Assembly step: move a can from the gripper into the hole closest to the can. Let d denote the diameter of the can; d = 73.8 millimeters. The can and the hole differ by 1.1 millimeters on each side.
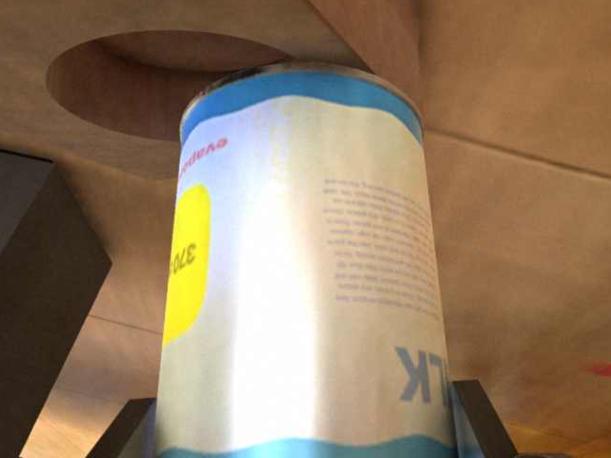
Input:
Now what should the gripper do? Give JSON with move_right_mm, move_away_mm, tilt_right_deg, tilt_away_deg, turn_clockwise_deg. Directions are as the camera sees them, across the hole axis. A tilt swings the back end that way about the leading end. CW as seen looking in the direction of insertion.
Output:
{"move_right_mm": -32.4, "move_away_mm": -11.1, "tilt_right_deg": 2, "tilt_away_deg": 12, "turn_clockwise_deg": 0}
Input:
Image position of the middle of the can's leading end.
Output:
(303, 137)
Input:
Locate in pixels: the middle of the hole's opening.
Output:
(193, 98)
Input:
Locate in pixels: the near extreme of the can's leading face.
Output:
(315, 61)
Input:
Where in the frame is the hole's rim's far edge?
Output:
(203, 142)
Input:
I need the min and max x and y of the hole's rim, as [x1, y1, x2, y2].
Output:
[46, 30, 325, 142]
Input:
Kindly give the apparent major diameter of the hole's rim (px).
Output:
280 px
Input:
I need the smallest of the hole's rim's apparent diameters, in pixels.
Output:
111 px
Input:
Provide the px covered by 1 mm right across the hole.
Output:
3.6
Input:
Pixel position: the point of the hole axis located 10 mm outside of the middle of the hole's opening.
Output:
(192, 130)
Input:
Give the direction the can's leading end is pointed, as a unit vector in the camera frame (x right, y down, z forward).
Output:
[-0.05, -0.89, 0.45]
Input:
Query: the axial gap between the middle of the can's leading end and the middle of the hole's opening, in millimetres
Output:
7.9 mm
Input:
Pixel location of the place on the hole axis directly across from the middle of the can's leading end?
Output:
(192, 123)
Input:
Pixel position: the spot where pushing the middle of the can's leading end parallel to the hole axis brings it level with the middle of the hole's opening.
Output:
(302, 113)
